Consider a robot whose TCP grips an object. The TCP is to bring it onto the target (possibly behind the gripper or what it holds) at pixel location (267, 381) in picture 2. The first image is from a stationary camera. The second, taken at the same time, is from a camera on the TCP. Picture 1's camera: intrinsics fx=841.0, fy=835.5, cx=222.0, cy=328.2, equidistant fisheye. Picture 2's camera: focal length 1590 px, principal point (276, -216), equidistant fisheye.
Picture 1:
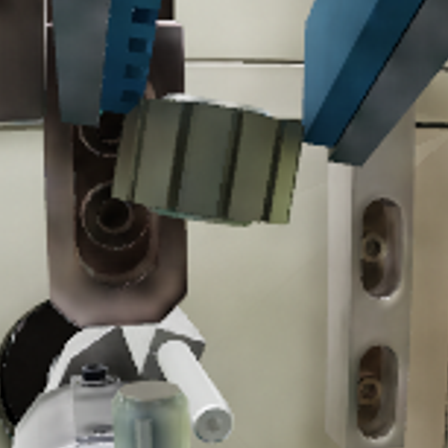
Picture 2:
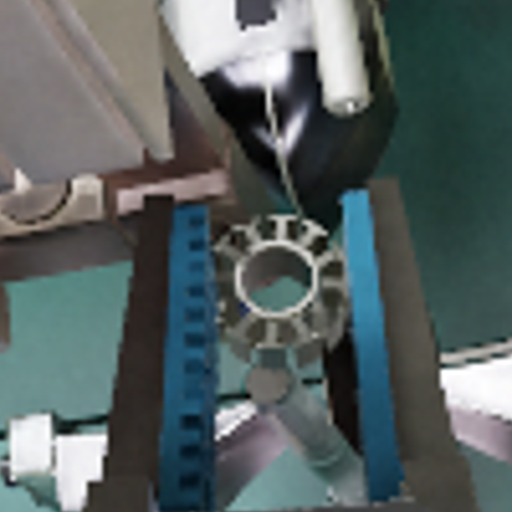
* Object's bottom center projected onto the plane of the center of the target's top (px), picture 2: (304, 343)
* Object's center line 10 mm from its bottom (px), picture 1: (215, 116)
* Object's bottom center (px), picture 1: (198, 217)
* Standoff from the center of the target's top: 15.8 mm
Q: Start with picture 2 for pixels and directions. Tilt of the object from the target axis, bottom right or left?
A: Left
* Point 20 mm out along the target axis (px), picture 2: (232, 339)
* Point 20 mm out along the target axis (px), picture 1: (144, 178)
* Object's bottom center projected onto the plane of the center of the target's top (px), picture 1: (201, 373)
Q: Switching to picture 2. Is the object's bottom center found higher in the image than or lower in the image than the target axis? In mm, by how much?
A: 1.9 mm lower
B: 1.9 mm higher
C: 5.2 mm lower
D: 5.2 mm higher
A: D
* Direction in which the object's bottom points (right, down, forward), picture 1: [-0.16, 0.97, 0.20]
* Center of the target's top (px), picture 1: (150, 388)
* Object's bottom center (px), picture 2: (279, 308)
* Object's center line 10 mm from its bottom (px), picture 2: (276, 281)
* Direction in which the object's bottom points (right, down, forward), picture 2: [0.04, 0.61, 0.79]
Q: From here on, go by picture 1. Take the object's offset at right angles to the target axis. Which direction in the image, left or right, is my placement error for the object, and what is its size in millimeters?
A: Right, 5.0 mm
